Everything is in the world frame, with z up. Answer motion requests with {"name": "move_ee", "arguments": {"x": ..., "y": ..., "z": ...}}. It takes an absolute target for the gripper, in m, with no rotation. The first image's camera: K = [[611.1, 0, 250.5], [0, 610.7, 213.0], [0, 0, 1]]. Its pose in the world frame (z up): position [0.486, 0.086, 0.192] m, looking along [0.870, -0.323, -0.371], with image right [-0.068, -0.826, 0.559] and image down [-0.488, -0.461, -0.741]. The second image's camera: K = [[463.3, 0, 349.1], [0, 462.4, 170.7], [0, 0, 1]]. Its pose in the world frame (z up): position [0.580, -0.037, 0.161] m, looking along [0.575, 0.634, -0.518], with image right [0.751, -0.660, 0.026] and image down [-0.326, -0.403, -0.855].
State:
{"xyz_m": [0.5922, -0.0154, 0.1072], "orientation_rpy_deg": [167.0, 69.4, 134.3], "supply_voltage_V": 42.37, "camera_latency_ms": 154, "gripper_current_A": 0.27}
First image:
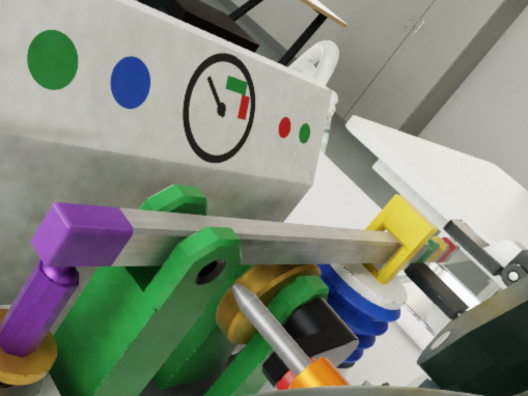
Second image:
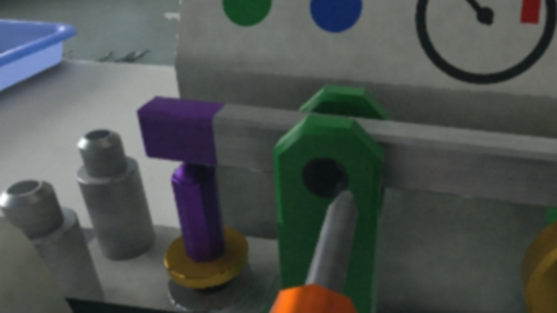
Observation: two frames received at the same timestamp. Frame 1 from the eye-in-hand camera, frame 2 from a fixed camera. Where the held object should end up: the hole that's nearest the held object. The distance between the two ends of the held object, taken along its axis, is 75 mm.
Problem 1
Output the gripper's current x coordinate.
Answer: 0.5922

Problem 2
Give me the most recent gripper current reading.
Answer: 0.27 A

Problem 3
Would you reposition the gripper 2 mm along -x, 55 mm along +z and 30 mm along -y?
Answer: {"name": "move_ee", "arguments": {"x": 0.5902, "y": -0.0454, "z": 0.1622}}

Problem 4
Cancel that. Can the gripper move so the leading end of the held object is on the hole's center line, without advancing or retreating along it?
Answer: {"name": "move_ee", "arguments": {"x": 0.5885, "y": -0.0108, "z": 0.1071}}
